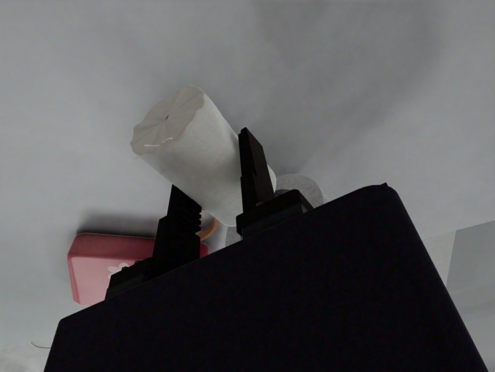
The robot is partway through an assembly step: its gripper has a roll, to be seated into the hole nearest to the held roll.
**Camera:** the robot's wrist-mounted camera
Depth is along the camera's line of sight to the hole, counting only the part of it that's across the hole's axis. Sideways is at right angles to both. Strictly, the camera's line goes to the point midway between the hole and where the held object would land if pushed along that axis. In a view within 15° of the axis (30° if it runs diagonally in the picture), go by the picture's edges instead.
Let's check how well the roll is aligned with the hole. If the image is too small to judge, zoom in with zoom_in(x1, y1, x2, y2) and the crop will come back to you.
zoom_in(90, 30, 350, 290)
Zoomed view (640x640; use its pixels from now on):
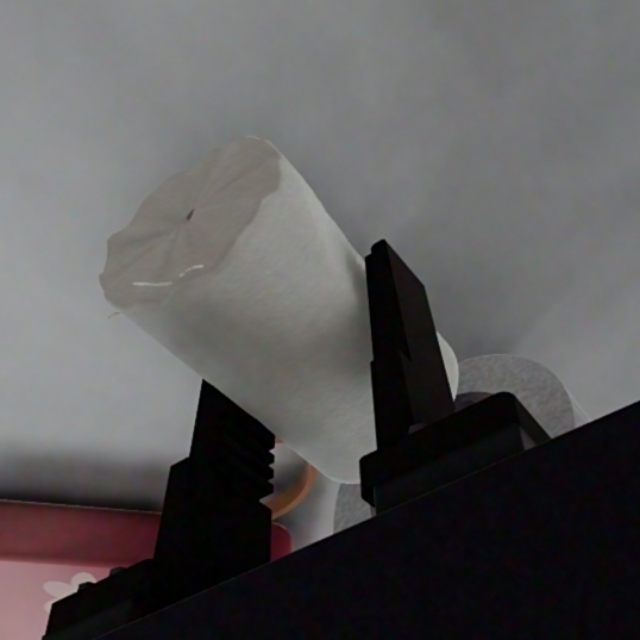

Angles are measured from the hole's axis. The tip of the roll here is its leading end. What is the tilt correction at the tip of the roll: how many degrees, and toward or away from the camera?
5° toward the camera

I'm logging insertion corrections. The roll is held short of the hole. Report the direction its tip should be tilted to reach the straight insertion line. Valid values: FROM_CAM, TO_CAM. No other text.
TO_CAM

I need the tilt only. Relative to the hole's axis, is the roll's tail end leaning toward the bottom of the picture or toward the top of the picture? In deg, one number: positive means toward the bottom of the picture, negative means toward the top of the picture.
0

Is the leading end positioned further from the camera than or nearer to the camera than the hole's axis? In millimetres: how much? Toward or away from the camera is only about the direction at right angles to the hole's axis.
nearer, 0.1 mm

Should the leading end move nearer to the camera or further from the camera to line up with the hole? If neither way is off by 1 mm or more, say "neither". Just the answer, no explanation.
neither

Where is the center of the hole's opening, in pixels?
[443, 466]

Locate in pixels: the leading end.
[382, 405]

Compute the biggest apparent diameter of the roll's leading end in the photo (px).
179 px

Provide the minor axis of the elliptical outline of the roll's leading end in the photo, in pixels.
114 px

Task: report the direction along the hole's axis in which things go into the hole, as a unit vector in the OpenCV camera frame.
[0.59, 0.59, 0.56]

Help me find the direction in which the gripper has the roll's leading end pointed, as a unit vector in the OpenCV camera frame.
[0.55, 0.55, 0.63]

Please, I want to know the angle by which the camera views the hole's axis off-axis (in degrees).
49 degrees

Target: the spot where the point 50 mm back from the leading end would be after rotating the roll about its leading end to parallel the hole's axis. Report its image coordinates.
[239, 267]

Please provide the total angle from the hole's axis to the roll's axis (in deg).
5 degrees
